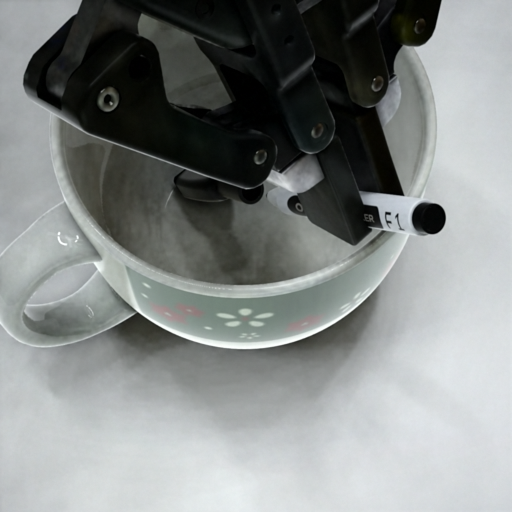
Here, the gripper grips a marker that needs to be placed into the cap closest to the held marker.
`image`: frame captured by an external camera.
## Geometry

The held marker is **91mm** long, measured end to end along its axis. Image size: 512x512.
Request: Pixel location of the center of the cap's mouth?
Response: x=251, y=190
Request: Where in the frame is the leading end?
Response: x=266, y=195
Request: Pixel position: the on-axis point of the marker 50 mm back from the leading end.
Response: x=347, y=206
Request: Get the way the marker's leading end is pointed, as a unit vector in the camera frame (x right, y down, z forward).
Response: [-0.47, -0.12, 0.88]
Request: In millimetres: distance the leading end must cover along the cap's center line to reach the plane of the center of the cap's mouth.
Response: 15.1 mm
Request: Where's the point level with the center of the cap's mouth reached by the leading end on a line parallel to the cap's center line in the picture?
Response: x=245, y=189
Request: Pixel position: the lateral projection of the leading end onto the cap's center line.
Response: x=272, y=196
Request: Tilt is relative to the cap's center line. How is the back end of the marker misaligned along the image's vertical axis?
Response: Tilted up
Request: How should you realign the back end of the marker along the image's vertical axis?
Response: Tilt it down
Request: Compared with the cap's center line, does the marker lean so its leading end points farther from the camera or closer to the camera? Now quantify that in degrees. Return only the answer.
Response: Farther, 1 degree
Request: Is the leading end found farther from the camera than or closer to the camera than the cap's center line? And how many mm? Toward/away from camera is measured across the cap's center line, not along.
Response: Closer, 2.4 mm
